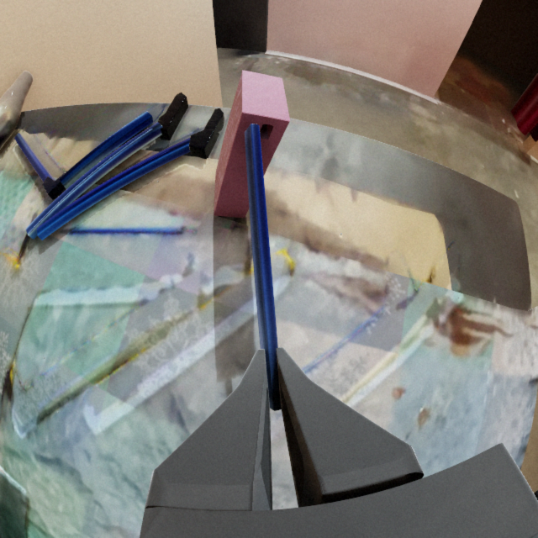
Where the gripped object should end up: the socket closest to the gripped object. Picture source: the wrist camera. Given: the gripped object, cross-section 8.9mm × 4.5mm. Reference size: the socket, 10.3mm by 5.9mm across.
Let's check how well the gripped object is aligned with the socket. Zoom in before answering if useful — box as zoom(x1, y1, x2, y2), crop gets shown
zoom(200, 90, 300, 190)
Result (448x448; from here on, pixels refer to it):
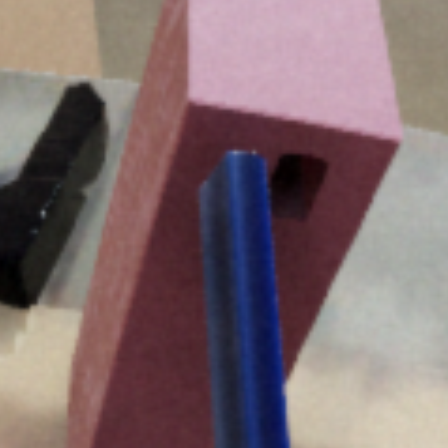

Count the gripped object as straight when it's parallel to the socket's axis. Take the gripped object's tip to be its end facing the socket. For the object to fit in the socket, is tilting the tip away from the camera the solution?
Yes

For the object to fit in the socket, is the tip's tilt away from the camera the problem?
No

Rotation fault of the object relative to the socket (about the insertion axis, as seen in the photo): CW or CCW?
CW

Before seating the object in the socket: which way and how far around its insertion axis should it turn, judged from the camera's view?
counterclockwise 9°

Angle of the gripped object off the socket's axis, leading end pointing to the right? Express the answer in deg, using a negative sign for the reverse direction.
-1

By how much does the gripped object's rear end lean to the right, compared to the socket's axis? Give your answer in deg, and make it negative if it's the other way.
1

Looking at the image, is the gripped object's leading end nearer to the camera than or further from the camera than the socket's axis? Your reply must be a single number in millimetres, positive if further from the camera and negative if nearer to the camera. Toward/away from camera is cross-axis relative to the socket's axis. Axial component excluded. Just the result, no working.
-7

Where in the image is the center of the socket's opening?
(294, 187)

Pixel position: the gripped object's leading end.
(231, 173)

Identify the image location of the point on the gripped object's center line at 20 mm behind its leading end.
(243, 331)

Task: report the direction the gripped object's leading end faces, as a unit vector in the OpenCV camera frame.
[-0.08, -0.99, 0.10]

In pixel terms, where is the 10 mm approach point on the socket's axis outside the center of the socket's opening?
(299, 246)

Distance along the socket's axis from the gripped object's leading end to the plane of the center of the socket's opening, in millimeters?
5 mm

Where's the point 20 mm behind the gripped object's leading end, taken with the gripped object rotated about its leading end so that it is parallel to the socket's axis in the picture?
(236, 304)

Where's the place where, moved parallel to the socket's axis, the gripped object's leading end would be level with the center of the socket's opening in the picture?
(230, 147)
